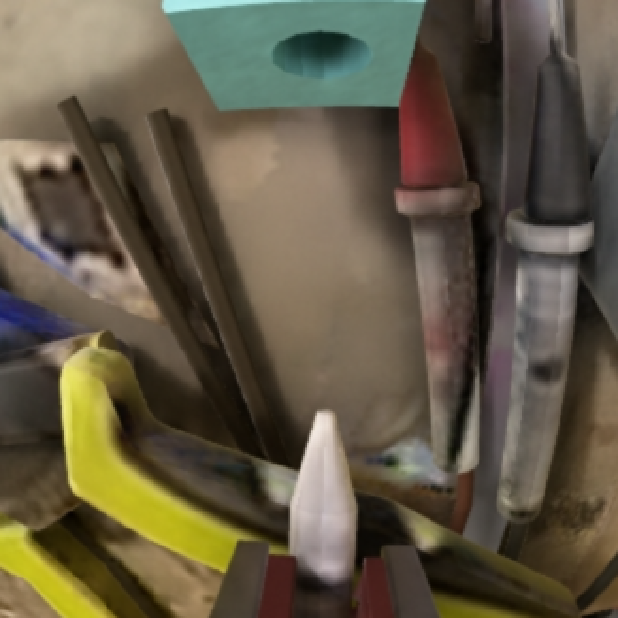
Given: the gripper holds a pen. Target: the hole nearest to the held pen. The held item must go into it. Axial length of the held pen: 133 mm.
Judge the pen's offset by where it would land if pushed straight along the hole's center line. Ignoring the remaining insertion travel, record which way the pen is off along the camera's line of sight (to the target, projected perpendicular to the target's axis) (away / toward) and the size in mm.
Away, 9 mm
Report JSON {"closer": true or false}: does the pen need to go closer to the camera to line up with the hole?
{"closer": true}
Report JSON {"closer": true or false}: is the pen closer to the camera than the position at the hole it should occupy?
{"closer": false}
